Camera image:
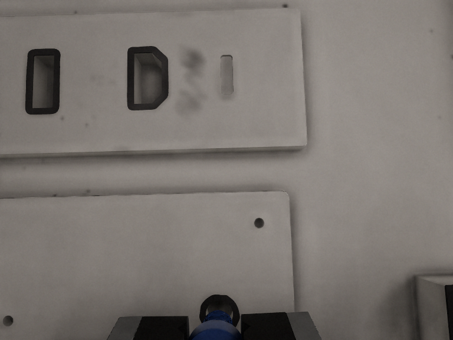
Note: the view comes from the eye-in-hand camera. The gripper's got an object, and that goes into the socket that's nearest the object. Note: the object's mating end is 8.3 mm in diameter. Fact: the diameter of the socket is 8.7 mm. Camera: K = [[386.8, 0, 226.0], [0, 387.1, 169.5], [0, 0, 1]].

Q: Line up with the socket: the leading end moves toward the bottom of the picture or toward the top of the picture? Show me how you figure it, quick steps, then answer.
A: Leading end at [217, 325], socket at [219, 314]
Gap along the axis ≈ 20.9 mm
Pushed straight in, it lands at [219, 307]
Its miss has a component of 6.9 px toward the top of the picture
Scale that way ≈ 3.21 px/mm
Offset = 6.9 / 3.21 = 2.1 mm
Answer: Down

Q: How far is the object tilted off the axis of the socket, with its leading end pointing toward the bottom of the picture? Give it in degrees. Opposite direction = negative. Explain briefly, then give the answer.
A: Leading end at [217, 325]
10 mm back along its center line: [216, 335]
If it were straight, that would be at [216, 336]
The difference has a component of 0.9 px toward the top of the picture
At about 4.28 px/mm, that's 0.9 / 4.28 = 0.2 mm
Its tail end leans asin(0.2 / 10) = 1° that way, so its leading end points toward the bottom of the picture
Answer: 1

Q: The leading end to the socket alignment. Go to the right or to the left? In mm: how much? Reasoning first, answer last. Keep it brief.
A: Leading end at [217, 325], socket at [219, 314]
Gap along the axis ≈ 20.9 mm
Pushed straight in, it lands at [219, 307]
Its miss has a component of 0.4 px to the right
Scale that way ≈ 3.09 px/mm
Offset = 0.4 / 3.09 = 0.1 mm
Answer: 0.1 mm left

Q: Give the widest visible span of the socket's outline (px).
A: 28

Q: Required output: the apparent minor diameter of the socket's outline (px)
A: 27

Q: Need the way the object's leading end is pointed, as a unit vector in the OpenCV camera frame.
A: [0.00, 0.14, 0.99]

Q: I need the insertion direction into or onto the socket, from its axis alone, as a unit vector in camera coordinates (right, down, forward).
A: [0.01, 0.12, 0.99]
